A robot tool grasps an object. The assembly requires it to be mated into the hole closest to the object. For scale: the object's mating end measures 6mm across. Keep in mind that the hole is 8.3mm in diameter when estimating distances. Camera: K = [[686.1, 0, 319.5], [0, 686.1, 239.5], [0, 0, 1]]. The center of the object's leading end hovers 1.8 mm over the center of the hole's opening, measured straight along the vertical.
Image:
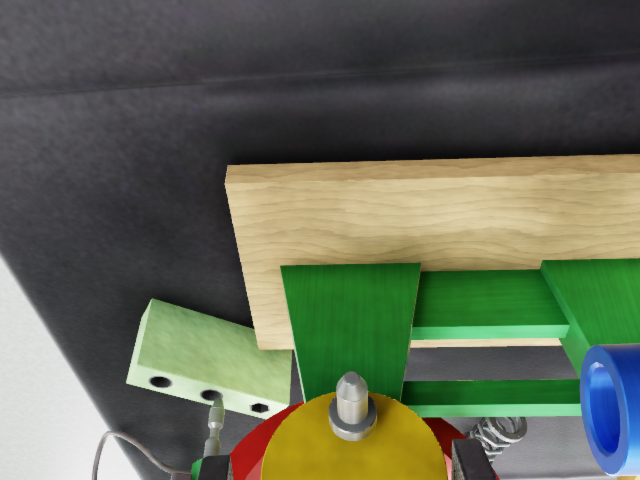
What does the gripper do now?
Shift the object 3.3 mm left. Then push it straight in.
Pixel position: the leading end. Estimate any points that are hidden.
[218, 399]
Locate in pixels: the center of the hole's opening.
[211, 395]
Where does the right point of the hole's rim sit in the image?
[221, 396]
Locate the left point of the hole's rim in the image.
[201, 394]
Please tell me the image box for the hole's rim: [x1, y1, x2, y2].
[201, 390, 221, 400]
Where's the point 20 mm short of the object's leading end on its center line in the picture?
[212, 445]
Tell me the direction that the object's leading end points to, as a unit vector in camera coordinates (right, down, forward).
[0.02, -0.74, 0.67]
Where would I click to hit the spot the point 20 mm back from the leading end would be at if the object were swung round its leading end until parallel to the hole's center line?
[212, 445]
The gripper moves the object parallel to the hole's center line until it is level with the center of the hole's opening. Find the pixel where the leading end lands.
[219, 395]
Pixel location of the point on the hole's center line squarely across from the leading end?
[210, 399]
